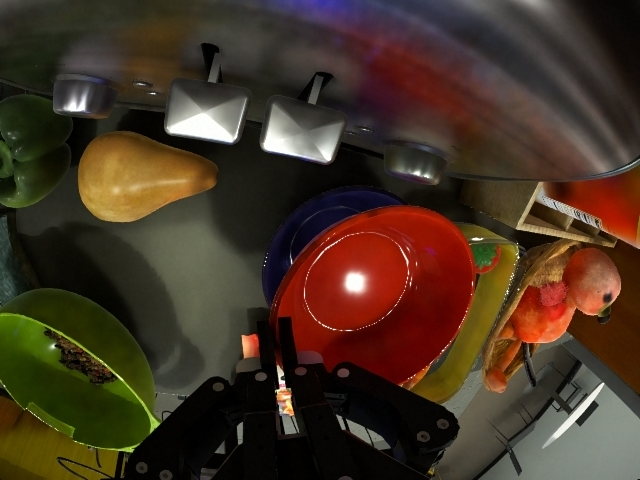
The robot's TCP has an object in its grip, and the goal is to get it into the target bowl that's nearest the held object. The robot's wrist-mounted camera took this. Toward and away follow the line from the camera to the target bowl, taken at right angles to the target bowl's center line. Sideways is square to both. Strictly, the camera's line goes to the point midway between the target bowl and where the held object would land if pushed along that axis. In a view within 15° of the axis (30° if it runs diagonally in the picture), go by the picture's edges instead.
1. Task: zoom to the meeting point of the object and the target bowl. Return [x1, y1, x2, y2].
[230, 120, 490, 380]
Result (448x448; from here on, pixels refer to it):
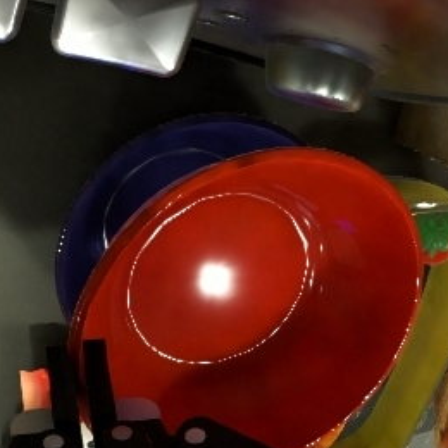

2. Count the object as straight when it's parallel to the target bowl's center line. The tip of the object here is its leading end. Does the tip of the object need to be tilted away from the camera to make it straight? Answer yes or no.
no

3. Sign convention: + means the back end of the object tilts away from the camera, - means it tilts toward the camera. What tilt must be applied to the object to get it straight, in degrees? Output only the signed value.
+2

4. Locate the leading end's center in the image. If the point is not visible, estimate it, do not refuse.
(222, 283)

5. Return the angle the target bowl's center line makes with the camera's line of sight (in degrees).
35°

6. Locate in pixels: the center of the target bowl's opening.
(211, 267)

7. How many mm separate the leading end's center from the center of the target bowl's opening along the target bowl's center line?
15 mm

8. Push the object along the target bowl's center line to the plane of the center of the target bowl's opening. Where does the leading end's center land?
(211, 266)

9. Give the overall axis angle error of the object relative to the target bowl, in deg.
3°
